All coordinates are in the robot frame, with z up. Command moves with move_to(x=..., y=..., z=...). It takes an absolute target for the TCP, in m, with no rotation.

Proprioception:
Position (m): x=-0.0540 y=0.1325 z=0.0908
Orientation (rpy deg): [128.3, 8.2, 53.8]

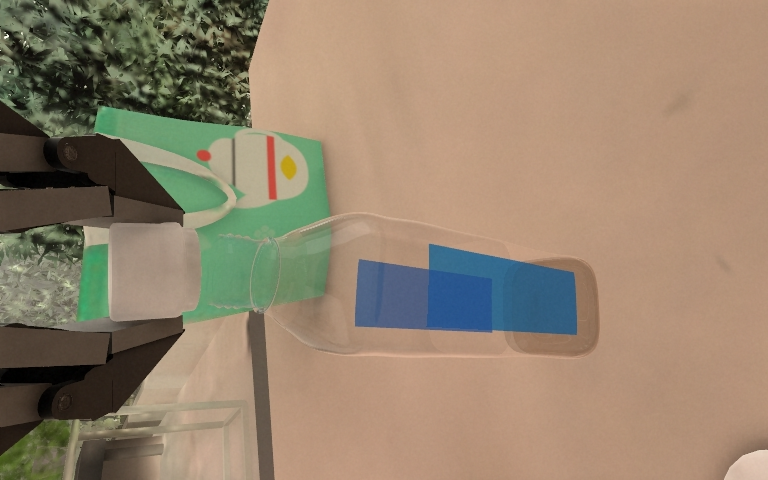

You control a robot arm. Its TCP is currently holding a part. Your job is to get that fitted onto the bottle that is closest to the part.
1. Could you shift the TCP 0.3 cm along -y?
move_to(x=-0.0540, y=0.1295, z=0.0908)
